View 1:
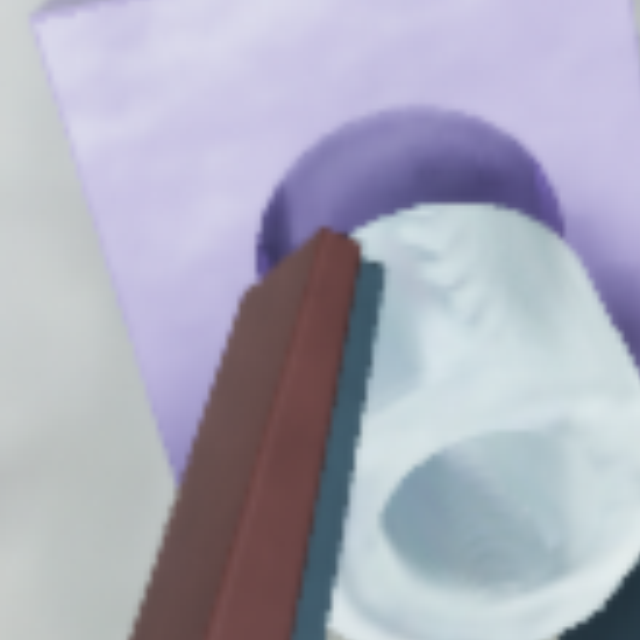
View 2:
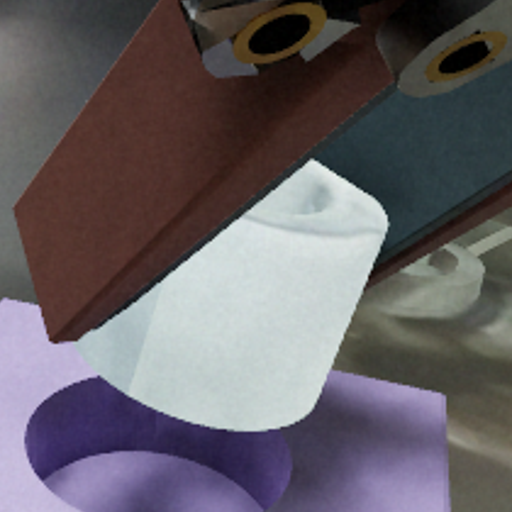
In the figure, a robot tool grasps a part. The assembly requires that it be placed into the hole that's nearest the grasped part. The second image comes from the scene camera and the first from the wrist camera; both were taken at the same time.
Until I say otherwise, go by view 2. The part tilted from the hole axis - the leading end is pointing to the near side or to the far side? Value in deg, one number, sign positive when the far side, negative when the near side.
1.4
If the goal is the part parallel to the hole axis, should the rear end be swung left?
yes
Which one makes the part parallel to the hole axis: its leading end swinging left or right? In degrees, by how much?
11.0° right
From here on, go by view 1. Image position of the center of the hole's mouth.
x=414, y=255
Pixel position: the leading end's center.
x=439, y=343
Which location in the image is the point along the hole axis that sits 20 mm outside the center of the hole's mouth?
x=433, y=324
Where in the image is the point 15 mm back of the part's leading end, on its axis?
x=465, y=431
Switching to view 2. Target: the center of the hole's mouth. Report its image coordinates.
x=157, y=442
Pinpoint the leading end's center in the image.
x=192, y=344
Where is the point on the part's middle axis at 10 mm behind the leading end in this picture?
x=212, y=286
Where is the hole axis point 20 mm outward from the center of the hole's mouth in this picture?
x=168, y=325
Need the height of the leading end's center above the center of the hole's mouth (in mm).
17.7
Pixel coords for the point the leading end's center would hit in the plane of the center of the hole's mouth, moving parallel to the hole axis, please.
x=180, y=447
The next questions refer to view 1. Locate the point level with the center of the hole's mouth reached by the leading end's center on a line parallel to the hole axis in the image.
x=422, y=280
